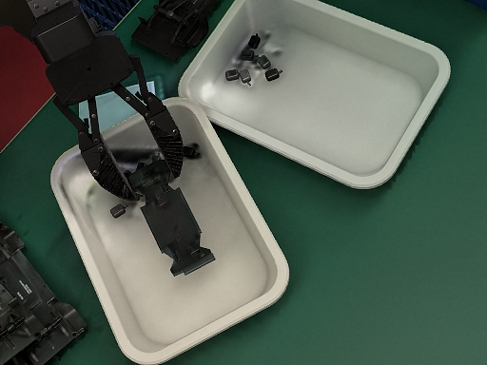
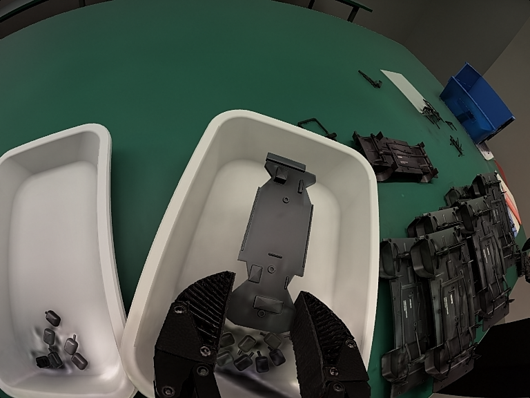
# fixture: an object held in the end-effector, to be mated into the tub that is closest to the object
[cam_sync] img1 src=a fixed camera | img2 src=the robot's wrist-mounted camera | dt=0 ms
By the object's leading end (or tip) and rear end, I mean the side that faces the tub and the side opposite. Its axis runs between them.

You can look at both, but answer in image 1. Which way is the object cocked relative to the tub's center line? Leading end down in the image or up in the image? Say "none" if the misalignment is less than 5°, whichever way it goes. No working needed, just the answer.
none
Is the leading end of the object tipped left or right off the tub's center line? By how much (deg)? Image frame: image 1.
0°
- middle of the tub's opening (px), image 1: (162, 220)
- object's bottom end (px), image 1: (169, 217)
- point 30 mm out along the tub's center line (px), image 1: (154, 209)
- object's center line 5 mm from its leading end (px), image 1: (168, 215)
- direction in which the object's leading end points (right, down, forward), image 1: [0.19, 0.43, 0.88]
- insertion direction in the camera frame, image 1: [0.19, 0.42, 0.89]
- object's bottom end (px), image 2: (277, 235)
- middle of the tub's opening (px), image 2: (283, 249)
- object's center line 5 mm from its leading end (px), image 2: (279, 233)
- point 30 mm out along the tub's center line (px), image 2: (298, 237)
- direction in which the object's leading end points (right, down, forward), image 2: [-0.23, 0.44, 0.87]
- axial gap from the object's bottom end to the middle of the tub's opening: 9 mm
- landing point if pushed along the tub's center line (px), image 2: (274, 239)
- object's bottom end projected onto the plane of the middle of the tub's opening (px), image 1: (172, 221)
